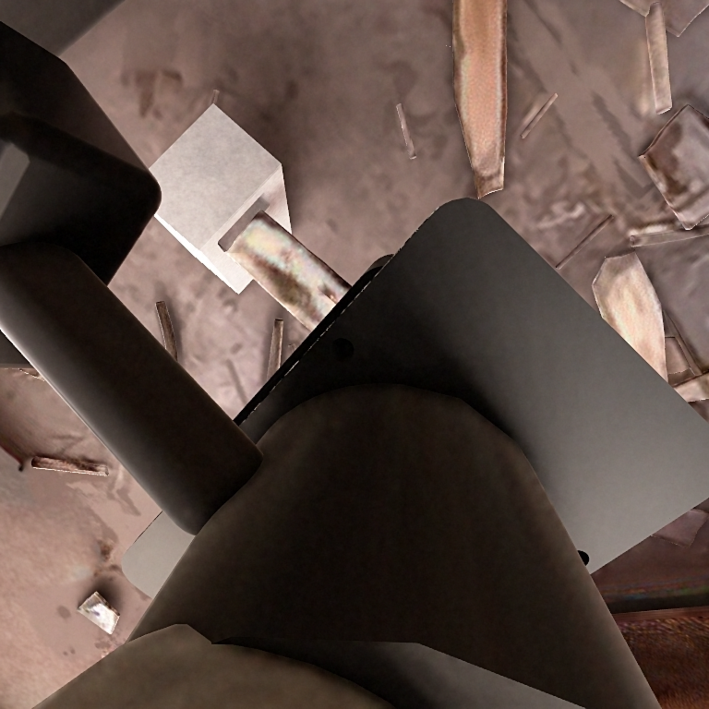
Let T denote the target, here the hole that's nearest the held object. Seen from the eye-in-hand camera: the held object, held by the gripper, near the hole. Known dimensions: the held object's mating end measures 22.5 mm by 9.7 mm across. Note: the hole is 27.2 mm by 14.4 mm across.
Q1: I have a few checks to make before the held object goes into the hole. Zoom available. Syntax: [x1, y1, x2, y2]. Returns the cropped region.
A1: [180, 140, 400, 360]
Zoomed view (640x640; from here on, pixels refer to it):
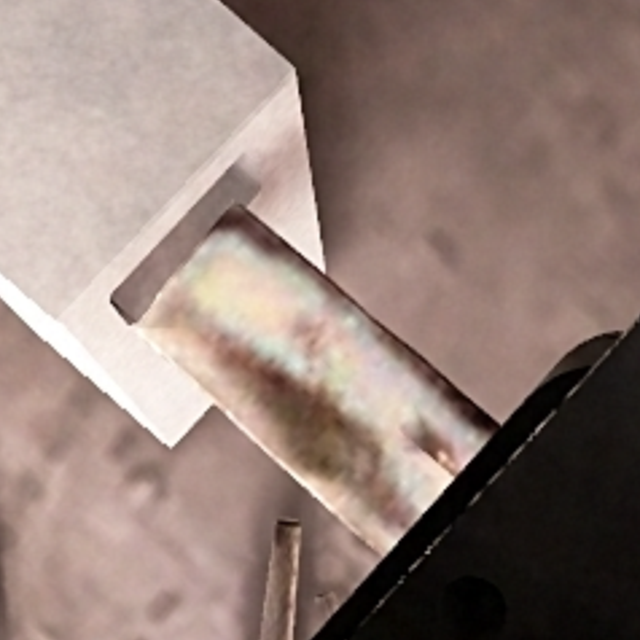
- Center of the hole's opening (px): (189, 239)
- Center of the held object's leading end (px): (185, 266)
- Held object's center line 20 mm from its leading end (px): (303, 367)
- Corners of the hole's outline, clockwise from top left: (252, 141), (264, 188), (130, 330), (106, 297)
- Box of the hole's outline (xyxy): [106, 141, 264, 330]
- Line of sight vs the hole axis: 70.4°
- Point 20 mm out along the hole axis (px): (305, 340)
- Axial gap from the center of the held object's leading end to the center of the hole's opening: 1.9 mm
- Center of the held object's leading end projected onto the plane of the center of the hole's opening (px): (175, 256)
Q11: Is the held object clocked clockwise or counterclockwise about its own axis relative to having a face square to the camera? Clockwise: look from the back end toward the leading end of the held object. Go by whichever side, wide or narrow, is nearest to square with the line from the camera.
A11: Clockwise
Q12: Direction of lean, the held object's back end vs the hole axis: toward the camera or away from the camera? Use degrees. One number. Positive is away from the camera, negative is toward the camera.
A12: 2.9
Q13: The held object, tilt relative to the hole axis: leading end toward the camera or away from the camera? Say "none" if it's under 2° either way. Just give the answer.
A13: Toward
